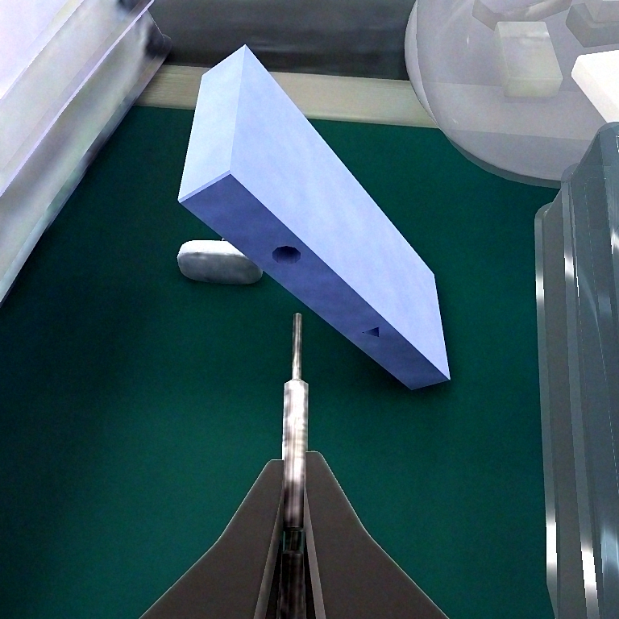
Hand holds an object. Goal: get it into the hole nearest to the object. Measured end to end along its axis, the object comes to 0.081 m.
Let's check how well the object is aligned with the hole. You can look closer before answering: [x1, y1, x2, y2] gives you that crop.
[150, 180, 410, 440]
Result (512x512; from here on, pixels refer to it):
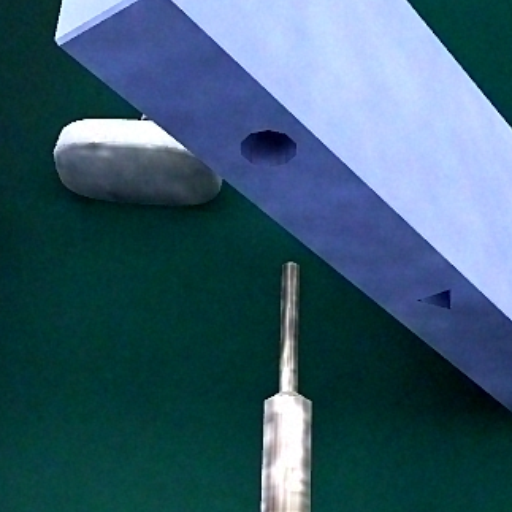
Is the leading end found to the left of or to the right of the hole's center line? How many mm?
right, 3 mm
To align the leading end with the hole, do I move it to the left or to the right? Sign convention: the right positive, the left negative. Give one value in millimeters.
-3
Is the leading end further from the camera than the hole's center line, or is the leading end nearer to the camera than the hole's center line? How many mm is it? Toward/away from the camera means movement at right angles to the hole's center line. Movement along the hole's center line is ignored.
further, 4 mm
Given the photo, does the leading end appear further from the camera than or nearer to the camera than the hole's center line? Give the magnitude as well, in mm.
further, 4 mm
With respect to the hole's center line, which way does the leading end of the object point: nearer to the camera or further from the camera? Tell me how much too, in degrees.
nearer, 6°
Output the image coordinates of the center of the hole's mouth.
[268, 149]
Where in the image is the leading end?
[290, 264]
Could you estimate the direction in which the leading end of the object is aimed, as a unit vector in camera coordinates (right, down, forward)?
[0.01, -0.88, 0.47]
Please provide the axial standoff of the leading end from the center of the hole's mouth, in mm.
16 mm
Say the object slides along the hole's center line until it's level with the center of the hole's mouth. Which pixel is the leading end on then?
[292, 167]
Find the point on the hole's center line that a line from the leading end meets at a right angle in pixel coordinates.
[264, 247]
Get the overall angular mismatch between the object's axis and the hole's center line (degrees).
6°
